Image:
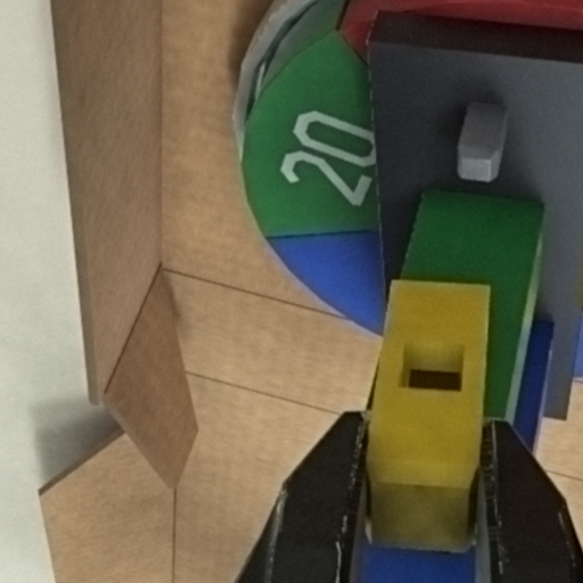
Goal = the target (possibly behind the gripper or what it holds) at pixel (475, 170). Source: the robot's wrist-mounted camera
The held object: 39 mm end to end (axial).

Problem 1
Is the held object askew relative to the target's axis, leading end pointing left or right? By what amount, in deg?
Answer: 5° left
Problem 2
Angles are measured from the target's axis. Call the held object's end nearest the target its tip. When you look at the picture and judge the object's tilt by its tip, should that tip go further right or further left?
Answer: The tip should go further right.
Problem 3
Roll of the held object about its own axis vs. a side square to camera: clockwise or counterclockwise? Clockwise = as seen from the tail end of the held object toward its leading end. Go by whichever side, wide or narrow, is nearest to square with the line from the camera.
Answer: Counterclockwise
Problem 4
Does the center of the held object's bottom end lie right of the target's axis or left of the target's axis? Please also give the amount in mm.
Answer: 0.1 mm left
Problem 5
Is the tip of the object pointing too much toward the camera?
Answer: No
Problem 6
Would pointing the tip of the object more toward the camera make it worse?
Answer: No
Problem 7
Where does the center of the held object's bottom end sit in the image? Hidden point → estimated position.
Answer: (439, 319)
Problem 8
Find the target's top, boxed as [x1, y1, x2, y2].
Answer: [457, 155, 493, 184]
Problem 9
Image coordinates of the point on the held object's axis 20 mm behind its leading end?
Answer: (429, 412)
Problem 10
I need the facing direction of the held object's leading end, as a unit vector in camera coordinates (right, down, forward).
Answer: [0.12, -0.64, 0.76]
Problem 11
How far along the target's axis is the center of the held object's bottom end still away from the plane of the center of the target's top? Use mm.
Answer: 30.8 mm
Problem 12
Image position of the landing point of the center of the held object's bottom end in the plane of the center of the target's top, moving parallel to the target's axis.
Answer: (475, 167)
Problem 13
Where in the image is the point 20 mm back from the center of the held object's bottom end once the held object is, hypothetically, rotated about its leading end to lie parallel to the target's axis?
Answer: (412, 433)
